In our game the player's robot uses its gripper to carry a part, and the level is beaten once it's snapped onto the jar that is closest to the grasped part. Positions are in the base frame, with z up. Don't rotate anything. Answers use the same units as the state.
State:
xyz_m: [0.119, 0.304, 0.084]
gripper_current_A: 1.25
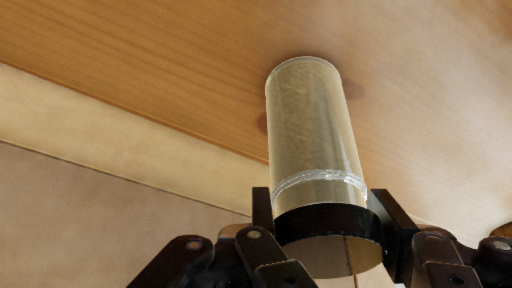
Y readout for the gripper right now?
0.304
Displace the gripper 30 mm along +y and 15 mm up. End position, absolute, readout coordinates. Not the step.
[0.119, 0.334, 0.099]
